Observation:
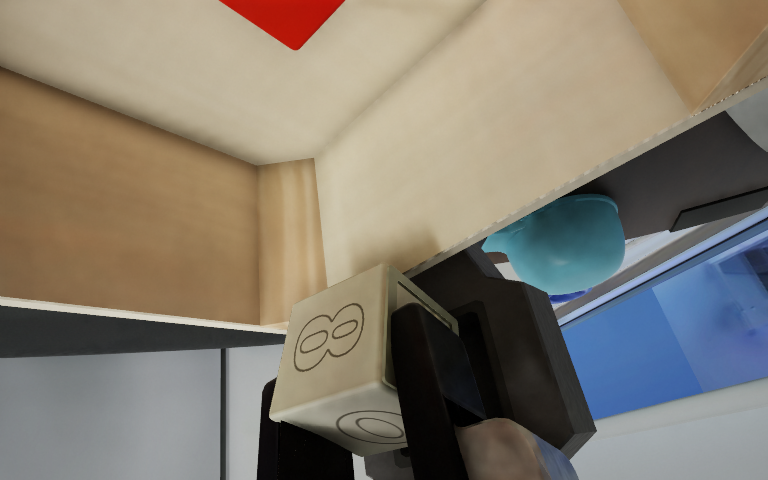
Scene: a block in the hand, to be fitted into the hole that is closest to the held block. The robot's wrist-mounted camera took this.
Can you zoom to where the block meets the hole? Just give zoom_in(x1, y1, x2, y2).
zoom_in(280, 190, 570, 480)
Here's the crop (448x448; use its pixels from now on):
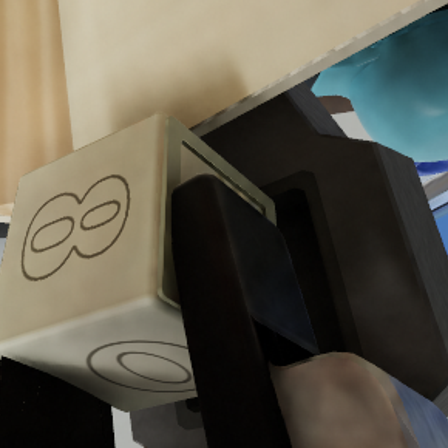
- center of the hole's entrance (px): (244, 300)
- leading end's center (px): (201, 305)
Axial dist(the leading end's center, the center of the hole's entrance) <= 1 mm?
no
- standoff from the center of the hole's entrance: 15 mm
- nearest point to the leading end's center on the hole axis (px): (191, 297)
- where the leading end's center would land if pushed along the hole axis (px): (254, 307)
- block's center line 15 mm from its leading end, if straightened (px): (138, 302)
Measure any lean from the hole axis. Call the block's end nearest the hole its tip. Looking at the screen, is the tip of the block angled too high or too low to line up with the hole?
Too low
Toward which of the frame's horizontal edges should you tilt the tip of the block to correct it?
Toward the top edge
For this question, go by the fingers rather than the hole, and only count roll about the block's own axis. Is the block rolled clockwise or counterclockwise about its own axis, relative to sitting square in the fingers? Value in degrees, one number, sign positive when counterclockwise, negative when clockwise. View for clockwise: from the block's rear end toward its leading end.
-10
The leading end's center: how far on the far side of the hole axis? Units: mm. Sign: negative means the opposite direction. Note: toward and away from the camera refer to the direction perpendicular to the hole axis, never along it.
-2
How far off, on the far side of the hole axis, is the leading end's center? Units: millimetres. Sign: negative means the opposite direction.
-2
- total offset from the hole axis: 2 mm
